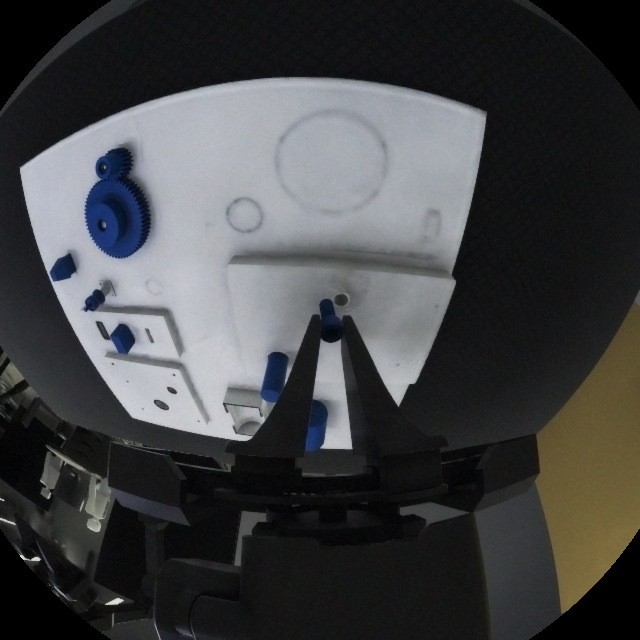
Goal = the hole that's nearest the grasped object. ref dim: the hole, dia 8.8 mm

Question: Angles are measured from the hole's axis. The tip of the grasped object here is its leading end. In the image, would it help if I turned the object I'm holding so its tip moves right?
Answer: Yes
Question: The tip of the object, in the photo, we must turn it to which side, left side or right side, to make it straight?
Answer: right
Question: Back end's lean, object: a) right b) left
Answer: a
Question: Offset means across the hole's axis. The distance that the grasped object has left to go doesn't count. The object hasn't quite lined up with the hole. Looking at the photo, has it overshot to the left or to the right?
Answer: It has overshot to the left.
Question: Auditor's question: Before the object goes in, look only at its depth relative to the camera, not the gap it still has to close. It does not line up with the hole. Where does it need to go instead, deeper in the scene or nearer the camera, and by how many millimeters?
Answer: Deeper in the scene, 6 mm
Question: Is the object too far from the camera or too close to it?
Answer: Too close to the camera, by 6 mm.
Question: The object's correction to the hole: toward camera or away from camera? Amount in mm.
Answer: Away from camera, 6 mm.
